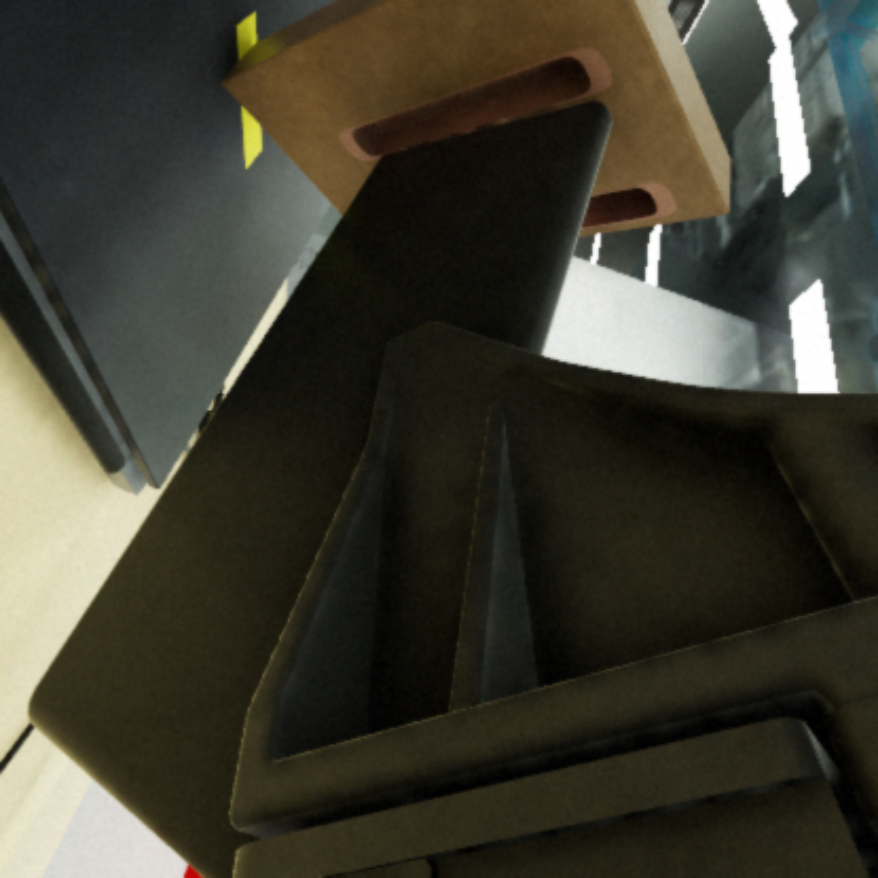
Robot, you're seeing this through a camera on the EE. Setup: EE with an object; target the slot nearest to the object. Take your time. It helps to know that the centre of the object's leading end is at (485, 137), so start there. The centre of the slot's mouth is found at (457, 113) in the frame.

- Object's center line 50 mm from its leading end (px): (424, 257)
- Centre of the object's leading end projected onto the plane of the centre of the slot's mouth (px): (487, 130)
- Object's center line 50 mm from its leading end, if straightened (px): (435, 263)
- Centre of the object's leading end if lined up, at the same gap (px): (454, 119)
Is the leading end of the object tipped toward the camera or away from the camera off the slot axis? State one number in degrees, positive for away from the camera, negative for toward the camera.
1
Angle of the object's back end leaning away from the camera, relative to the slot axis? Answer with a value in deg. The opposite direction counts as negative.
-1
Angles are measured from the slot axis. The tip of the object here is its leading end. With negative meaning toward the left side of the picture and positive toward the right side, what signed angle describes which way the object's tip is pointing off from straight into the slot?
+4°
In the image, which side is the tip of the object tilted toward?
Right
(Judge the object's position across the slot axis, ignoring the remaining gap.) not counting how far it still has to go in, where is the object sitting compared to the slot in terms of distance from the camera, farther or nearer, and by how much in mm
farther, 2 mm
